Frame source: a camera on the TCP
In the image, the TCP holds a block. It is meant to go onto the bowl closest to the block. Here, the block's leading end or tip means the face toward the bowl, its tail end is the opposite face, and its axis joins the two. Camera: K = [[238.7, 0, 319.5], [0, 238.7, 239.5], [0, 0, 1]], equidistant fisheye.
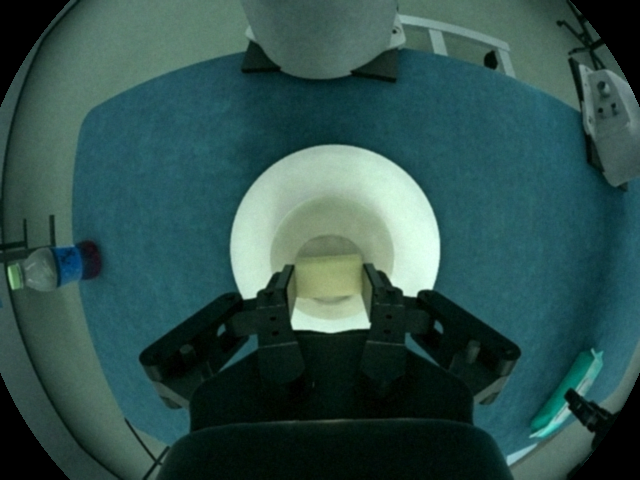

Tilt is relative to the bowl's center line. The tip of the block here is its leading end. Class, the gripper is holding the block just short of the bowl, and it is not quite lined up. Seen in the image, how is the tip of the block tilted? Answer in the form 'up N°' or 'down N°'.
up 5°

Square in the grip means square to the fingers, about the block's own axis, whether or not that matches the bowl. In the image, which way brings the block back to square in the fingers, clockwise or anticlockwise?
clockwise

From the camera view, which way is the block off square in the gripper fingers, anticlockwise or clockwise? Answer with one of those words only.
anticlockwise
